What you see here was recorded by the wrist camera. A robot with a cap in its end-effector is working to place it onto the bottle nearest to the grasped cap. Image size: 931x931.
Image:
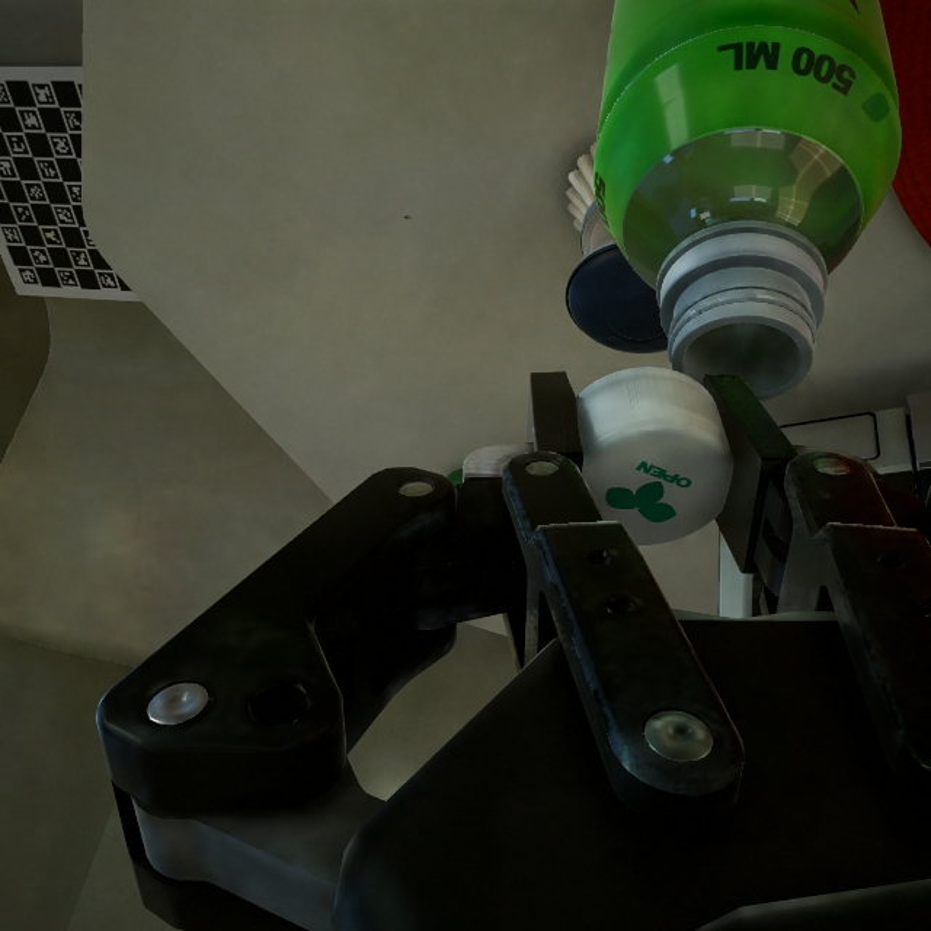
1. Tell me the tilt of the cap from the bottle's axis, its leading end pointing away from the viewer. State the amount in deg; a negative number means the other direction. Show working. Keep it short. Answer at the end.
If it were straight, the cap would be seen about 53° from end-on
It's seen about 41° from end-on
Its tail end leans 53 - 41 = 12° toward the viewer, so its leading end points away from the viewer
Final answer: 12
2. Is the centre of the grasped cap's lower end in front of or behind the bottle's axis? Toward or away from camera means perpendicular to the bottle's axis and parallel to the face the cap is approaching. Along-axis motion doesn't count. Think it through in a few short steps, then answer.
Leading end at [637, 428], bottle at [740, 363]
Gap along the axis ≈ 12.7 mm
Pushed straight on, it lands at [641, 377]
Its miss has a component of 14.9 px away from the viewer
Scale that way ≈ 3.44 px/mm
Offset = 14.9 / 3.44 = 4.3 mm
Final answer: Behind
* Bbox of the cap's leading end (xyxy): [558, 363, 717, 486]
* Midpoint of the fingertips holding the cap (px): [630, 420]
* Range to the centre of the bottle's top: 17.3 cm
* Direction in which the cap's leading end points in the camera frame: [0.01, -0.67, 0.74]
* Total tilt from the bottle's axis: 17°
